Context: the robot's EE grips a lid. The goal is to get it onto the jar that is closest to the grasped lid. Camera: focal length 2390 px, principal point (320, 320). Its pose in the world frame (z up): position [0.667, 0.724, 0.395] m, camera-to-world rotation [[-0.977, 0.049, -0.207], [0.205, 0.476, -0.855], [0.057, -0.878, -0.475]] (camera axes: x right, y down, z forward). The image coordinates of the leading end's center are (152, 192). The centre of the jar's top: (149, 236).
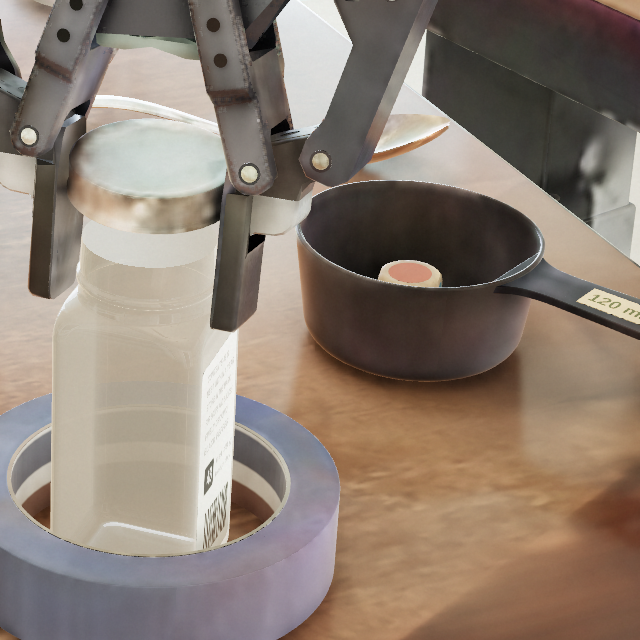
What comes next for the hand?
Tilt the lid's top 4 degrees away from the viewer, pivoting on its leading end. Shift the lid 5 mm away from the viewer. Then push it straight on.
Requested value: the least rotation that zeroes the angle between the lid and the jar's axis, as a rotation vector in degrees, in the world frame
[4, 0, 0]
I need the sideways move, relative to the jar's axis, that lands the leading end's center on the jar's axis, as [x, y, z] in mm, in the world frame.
[-0.3, -5.4, 0.0]
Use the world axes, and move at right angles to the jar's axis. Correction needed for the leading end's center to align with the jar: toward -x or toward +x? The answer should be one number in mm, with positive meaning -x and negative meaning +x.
0
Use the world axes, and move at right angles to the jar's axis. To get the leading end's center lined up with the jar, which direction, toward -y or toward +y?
-y
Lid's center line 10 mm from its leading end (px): (154, 159)
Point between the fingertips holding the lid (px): (142, 311)
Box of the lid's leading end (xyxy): [66, 151, 238, 235]
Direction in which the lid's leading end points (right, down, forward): [-0.07, 0.84, 0.53]
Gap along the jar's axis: 16 mm
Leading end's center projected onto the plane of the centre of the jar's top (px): (151, 245)
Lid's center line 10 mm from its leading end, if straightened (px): (153, 157)
